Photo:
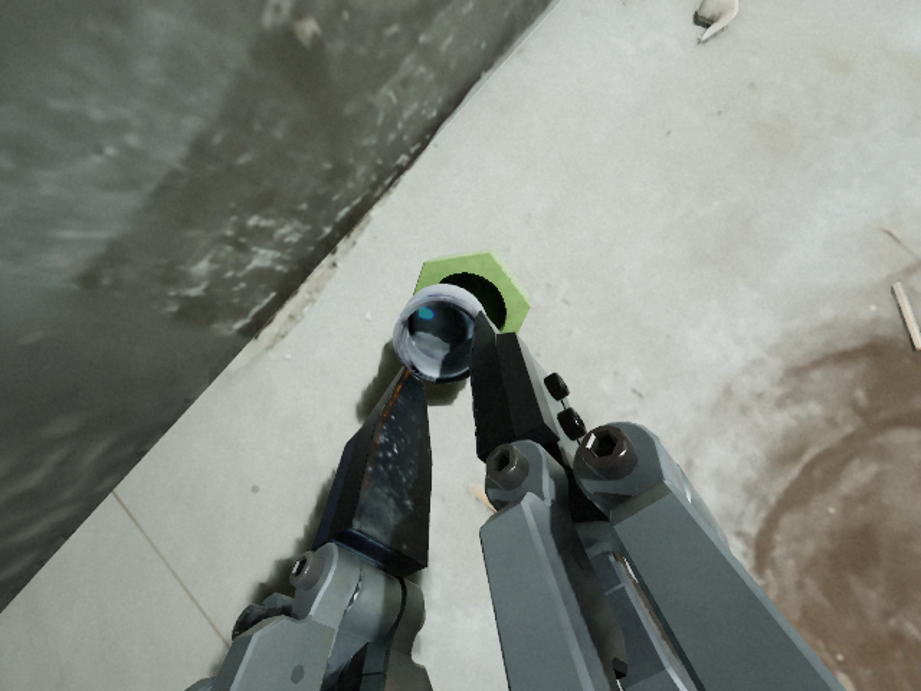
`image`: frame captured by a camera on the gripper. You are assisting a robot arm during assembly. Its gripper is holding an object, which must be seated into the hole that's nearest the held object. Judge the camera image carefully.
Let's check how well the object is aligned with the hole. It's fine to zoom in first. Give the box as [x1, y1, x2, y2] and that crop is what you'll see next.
[330, 230, 550, 450]
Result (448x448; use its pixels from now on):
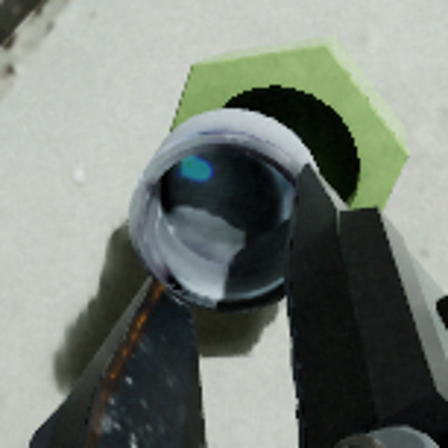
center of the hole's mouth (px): [275, 171]
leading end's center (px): [234, 192]
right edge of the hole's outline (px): [360, 174]
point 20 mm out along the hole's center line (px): [258, 201]
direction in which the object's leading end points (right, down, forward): [0.07, -0.43, 0.90]
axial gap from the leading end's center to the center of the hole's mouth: 11 mm
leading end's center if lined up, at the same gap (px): [267, 186]
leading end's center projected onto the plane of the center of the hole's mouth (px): [245, 177]
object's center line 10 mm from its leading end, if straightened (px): [222, 209]
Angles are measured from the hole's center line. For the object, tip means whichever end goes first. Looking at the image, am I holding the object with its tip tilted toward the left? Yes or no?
Yes
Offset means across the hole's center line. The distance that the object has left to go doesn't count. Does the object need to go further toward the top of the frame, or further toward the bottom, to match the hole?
Further toward the top
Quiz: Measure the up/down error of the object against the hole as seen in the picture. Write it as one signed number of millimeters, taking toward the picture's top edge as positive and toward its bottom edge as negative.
-1 mm
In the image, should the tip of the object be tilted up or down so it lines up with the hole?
down
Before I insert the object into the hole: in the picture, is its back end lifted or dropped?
Dropped
